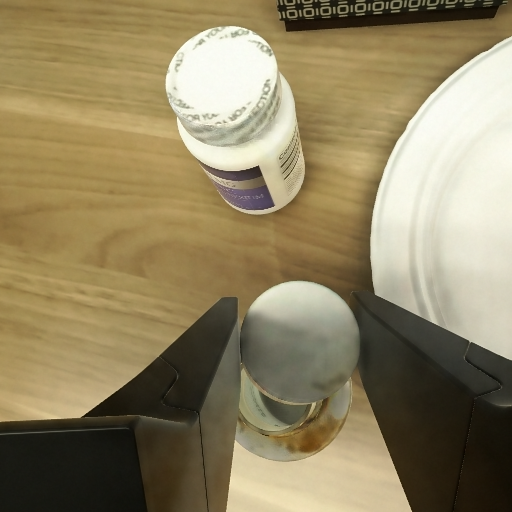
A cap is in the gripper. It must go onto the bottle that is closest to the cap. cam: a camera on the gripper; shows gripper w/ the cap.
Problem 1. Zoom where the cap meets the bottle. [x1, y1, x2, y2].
[170, 230, 450, 510]
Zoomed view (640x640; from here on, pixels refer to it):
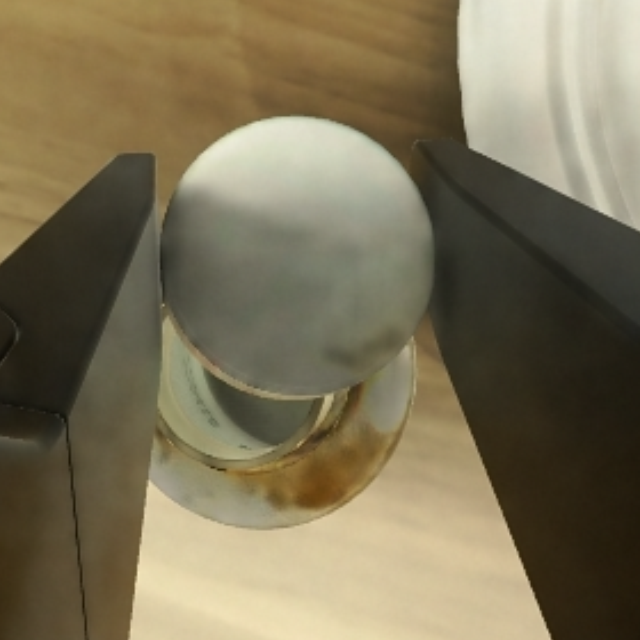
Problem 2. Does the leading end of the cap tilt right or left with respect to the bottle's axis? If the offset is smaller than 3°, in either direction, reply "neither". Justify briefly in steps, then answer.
Leading end at (288, 262)
10 mm back along its center line: (297, 251)
If it were straight, that would be at (279, 257)
The difference has a component of 18.0 px right
At about 10.49 px/mm, that's 18.0 / 10.49 = 1.7 mm
Its rear end leans asin(1.7 / 10) = 10° that way, so its leading end points left
=> left
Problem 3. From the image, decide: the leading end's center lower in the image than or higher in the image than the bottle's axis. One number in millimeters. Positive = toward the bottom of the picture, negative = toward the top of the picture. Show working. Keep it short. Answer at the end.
Leading end at (288, 262), bottle at (232, 369)
Gap along the axis ≈ 12.0 mm
Pushed straight on, it lands at (298, 266)
Its miss has a component of 103.1 px toward the top of the picture
Scale that way ≈ 8.99 px/mm
Offset = 103.1 / 8.99 = 11.5 mm
=> -11.5
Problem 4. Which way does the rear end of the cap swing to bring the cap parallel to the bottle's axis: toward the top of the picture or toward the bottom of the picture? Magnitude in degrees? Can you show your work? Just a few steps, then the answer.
Leading end at (288, 262)
10 mm back along its center line: (297, 251)
If it were straight, that would be at (279, 257)
The difference has a component of 6.0 px toward the top of the picture
At about 10.66 px/mm, that's 6.0 / 10.66 = 0.6 mm
Its rear end leans asin(0.6 / 10) = 3° that way, so its leading end points toward the bottom of the picture
=> down, 3°
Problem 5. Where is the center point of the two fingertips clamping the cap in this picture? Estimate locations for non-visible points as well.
(265, 194)
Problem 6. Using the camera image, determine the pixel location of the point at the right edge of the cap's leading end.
(420, 263)
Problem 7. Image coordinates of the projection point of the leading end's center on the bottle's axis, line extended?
(216, 376)
